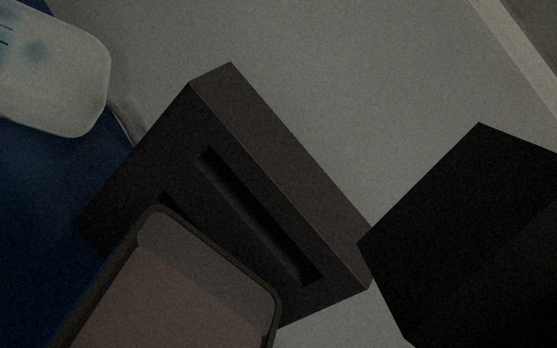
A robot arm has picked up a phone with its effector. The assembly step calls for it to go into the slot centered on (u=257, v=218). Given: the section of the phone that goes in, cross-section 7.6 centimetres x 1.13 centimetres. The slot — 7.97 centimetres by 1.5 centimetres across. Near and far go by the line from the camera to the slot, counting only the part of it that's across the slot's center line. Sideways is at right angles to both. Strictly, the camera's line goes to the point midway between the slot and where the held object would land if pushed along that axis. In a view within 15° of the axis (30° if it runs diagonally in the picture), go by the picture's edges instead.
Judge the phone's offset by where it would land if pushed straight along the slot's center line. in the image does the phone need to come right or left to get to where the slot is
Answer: right
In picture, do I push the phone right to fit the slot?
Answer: Yes
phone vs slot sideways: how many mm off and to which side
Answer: 3 mm, left
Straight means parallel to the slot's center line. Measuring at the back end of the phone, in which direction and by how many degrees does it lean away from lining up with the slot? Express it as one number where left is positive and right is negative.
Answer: -14.4°
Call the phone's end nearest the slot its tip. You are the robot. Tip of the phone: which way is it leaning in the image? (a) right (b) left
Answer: b
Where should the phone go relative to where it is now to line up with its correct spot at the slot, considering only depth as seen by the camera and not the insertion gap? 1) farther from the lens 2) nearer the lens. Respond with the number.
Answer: 2
